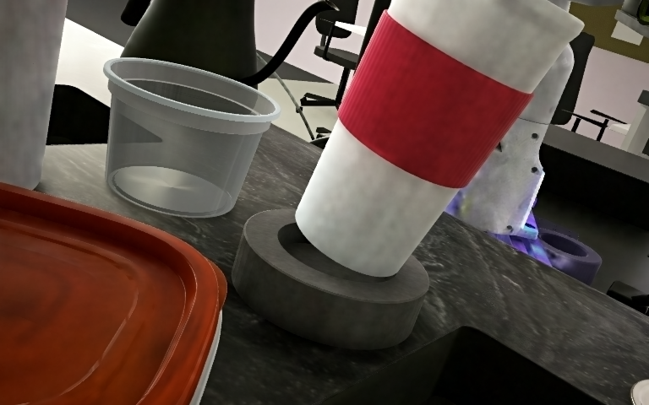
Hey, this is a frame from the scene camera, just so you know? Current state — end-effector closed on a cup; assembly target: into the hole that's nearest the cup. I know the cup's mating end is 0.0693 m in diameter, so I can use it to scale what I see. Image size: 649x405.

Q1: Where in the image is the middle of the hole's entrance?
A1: (338, 250)
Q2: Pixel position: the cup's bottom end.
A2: (347, 239)
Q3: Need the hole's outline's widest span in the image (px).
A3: 125
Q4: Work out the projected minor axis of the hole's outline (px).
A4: 48
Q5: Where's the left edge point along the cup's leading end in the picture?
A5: (295, 211)
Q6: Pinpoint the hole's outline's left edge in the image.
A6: (279, 230)
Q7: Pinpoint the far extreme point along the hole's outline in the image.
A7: (345, 229)
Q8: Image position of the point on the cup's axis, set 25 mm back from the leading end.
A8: (368, 204)
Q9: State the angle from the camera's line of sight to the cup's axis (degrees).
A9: 66
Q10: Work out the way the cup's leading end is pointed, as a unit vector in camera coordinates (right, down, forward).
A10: [-0.45, 0.81, 0.37]
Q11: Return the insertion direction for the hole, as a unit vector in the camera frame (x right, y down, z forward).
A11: [-0.29, 0.90, 0.32]
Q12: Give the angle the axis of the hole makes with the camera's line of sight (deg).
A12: 68
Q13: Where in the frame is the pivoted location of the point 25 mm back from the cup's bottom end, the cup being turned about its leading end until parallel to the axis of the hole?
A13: (361, 200)
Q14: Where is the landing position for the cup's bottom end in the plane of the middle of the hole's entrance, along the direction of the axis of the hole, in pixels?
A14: (343, 251)
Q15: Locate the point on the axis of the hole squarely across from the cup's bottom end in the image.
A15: (341, 238)
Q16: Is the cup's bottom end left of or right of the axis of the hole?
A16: right
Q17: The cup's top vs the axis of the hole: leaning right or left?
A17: right
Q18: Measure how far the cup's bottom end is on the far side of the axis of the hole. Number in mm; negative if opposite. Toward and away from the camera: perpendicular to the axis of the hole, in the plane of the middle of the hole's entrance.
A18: 1.9
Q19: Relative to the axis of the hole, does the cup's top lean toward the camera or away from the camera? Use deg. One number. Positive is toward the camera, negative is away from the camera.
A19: 3
